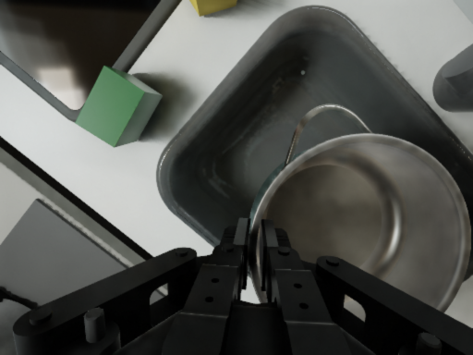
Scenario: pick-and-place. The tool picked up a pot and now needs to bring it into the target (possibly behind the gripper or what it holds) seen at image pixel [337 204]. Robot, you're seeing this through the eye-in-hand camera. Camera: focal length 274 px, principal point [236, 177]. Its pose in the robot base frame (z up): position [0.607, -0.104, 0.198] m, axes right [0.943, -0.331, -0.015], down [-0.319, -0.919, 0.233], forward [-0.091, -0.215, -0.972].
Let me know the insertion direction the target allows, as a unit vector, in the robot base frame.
[0.00, 0.00, -1.00]

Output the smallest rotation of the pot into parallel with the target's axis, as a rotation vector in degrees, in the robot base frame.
[6, -7, 0]

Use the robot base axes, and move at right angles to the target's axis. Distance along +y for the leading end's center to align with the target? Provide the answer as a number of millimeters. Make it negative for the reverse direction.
7.9

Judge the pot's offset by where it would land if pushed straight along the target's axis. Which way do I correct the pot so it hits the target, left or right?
right

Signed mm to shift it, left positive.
-10.8 mm

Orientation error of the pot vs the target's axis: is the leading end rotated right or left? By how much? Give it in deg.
Left, 5 degrees

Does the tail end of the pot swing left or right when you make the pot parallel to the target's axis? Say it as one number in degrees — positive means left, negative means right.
5

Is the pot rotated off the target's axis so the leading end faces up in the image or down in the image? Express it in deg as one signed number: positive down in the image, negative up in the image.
8

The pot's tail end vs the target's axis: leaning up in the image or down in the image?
Up

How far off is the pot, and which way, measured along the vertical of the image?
12.2 mm toward the bottom

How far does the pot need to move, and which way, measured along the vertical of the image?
12.2 mm toward the top

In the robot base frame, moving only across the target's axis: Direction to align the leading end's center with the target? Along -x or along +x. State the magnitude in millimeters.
+x, 14.3 mm

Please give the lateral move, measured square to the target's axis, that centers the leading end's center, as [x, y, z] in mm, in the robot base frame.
[14.3, 7.9, 0.0]

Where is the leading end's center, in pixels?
[324, 223]

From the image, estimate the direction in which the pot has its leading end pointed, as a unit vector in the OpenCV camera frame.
[-0.07, -0.09, 0.99]

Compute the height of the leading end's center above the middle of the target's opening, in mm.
7.3 mm

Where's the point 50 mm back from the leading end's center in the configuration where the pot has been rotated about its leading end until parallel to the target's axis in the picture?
[351, 260]

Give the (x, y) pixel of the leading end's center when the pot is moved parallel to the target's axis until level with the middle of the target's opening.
[321, 220]
